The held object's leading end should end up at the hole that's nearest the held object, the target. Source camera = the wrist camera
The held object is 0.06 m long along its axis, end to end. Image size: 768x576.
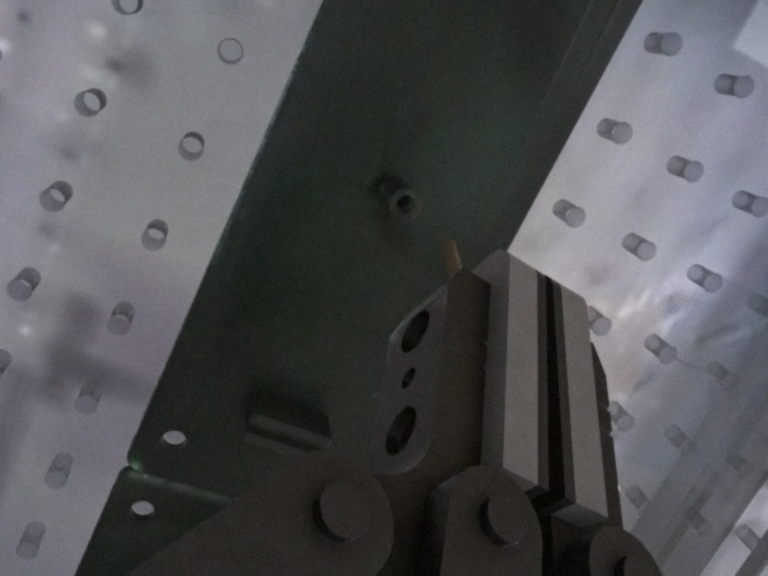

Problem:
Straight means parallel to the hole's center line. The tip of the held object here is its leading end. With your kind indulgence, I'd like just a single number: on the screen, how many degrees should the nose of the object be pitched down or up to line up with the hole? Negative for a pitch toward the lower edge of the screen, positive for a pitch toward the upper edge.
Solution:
-11°

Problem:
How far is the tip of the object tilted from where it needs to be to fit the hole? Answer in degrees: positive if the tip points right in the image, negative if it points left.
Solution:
+6°

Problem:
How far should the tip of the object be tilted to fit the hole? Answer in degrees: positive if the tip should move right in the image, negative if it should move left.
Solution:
-6°

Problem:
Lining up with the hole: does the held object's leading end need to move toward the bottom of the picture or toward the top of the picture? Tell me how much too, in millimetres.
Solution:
Down, 1 mm
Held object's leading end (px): (448, 244)
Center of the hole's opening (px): (406, 204)
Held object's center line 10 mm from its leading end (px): (455, 270)
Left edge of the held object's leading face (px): (442, 244)
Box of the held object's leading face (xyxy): [442, 238, 454, 249]
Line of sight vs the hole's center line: 18°
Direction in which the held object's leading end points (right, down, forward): [-0.05, -0.52, 0.85]
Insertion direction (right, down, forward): [-0.17, -0.34, 0.92]
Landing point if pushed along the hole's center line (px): (412, 202)
